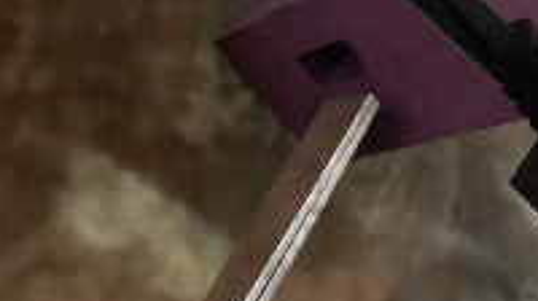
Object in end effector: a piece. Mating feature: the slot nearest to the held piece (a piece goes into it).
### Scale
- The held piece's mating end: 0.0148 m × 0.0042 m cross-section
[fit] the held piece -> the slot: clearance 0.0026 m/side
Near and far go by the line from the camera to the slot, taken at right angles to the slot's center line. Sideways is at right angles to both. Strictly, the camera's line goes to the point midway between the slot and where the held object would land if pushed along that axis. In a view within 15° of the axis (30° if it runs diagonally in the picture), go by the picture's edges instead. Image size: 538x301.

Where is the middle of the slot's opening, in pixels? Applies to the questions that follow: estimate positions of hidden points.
(331, 63)

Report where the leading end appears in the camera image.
(353, 101)

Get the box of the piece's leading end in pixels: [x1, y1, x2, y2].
[325, 91, 382, 110]

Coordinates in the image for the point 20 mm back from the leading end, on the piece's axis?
(311, 172)

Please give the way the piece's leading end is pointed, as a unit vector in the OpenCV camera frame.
[0.45, -0.69, 0.57]

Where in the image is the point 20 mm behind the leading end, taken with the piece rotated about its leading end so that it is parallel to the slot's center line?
(301, 164)

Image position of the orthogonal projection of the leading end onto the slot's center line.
(315, 83)

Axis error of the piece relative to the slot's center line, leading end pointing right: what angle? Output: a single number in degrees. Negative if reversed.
-7

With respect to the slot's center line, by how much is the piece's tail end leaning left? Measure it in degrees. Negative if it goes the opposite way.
-7

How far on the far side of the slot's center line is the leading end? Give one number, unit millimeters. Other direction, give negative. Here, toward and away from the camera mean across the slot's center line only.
-4.6

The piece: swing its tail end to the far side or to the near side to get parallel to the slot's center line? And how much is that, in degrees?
1 deg to the near side

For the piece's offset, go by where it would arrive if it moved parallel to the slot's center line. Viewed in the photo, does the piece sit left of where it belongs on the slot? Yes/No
No

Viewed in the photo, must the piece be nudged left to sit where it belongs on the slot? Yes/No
Yes

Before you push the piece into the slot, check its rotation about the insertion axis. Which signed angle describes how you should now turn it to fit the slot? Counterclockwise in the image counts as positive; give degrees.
+10°

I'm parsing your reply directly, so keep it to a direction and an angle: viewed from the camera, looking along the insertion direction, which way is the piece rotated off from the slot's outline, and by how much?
clockwise 10°
